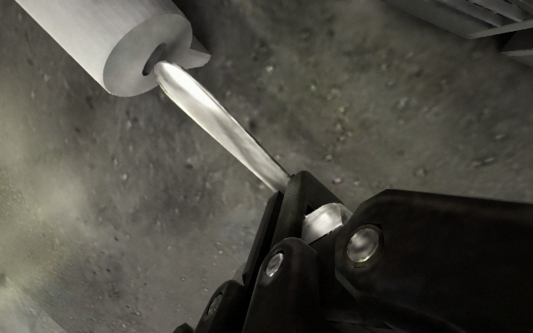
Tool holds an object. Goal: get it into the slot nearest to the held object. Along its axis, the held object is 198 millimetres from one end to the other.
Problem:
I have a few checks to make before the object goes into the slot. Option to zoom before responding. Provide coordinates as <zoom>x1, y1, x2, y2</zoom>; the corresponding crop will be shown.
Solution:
<zoom>110, 20, 260, 170</zoom>
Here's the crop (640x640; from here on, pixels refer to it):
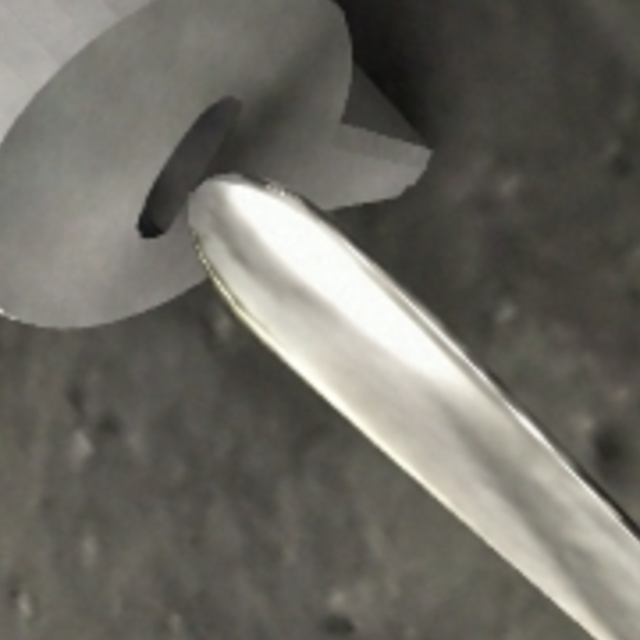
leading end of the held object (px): (199, 195)
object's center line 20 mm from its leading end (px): (391, 371)
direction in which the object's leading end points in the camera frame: [-0.73, -0.67, -0.11]
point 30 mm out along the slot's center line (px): (456, 459)
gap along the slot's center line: 1.1 mm
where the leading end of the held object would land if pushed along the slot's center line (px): (188, 184)

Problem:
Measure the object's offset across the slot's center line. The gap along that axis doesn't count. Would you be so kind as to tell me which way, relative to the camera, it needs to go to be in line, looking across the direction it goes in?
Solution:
Toward the camera

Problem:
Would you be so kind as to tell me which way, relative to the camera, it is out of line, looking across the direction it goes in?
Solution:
Away from the camera

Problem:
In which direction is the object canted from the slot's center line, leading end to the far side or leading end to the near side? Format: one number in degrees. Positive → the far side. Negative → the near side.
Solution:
+1.5
